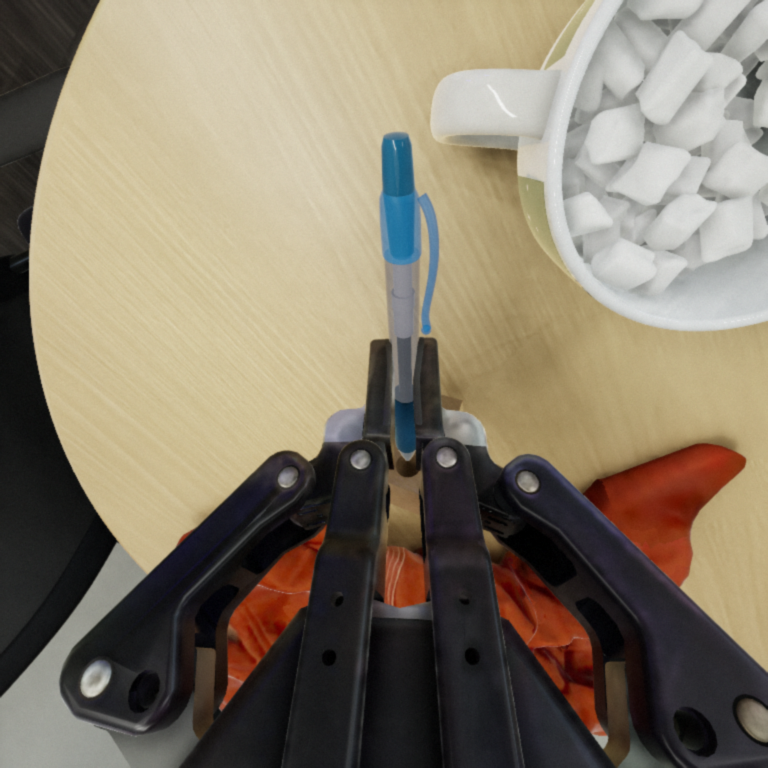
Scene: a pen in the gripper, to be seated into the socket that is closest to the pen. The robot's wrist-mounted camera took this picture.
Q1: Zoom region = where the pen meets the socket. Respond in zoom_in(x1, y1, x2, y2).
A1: zoom_in(360, 410, 460, 510)
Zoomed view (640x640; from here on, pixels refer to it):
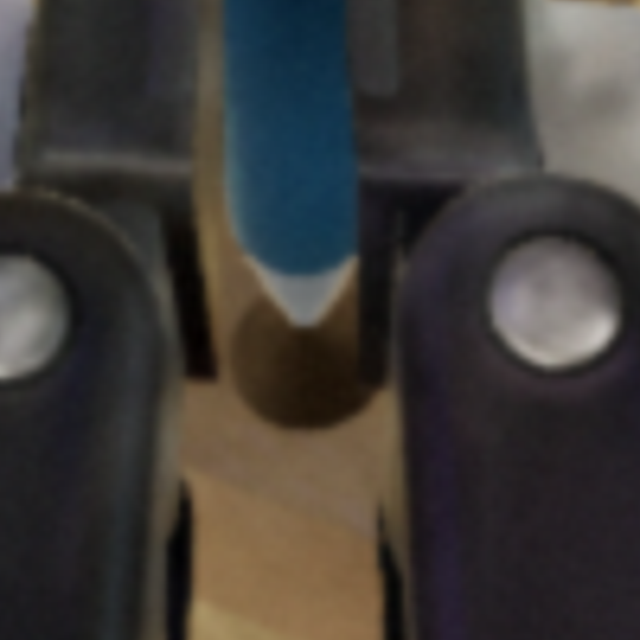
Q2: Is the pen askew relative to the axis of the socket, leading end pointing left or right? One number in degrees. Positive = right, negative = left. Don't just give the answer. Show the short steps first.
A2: Leading end at (305, 316)
30 mm back along its center line: (299, 100)
If it were straight, that would be at (261, 124)
The difference has a component of 42.6 px right
At about 15.02 px/mm, that's 42.6 / 15.02 = 2.8 mm
Its back end leans asin(2.8 / 30) = 5° that way, so its leading end points left
=> -5
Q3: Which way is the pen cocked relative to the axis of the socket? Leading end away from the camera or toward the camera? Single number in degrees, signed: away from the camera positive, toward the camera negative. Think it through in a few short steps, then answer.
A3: Leading end at (305, 316)
30 mm back along its center line: (299, 100)
If it were straight, that would be at (261, 124)
The difference has a component of 16.5 px away from the camera
At about 13.1 px/mm, that's 16.5 / 13.1 = 1.3 mm
Its back end leans asin(1.3 / 30) = 2° that way, so its leading end points toward the camera
=> -2
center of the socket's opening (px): (308, 354)
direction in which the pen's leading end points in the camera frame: [0.06, 0.64, 0.77]
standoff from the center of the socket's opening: 7.2 mm
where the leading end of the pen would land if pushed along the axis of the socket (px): (314, 355)
